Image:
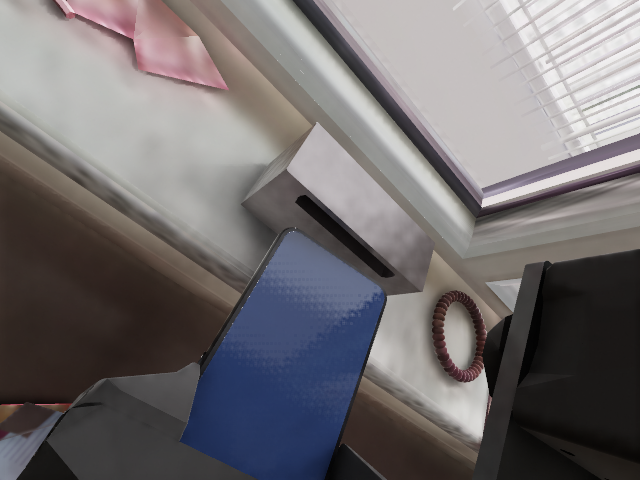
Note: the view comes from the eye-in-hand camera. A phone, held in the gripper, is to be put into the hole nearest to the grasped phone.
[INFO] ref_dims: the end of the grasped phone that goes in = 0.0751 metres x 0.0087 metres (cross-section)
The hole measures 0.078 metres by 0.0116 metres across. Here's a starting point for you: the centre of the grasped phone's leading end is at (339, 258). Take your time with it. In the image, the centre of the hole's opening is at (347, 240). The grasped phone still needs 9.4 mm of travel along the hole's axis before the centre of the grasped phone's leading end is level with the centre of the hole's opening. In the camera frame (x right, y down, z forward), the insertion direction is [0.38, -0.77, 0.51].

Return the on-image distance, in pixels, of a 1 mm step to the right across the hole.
1.7
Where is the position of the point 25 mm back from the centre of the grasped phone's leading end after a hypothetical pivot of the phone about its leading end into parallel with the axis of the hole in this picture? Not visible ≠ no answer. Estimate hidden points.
(323, 295)
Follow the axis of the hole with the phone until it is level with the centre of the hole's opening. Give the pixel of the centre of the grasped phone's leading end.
(345, 245)
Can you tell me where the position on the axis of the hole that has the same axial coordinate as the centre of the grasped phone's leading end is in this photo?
(341, 253)
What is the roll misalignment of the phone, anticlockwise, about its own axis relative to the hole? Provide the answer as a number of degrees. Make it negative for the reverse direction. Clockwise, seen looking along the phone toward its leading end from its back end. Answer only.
12
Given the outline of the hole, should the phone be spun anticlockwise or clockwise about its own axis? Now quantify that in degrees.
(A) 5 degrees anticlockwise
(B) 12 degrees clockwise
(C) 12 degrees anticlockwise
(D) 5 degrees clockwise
B
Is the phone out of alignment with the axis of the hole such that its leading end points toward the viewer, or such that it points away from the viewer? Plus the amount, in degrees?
1 degree away
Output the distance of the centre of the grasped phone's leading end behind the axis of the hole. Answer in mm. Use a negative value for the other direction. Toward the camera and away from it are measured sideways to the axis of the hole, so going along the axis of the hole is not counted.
6.9
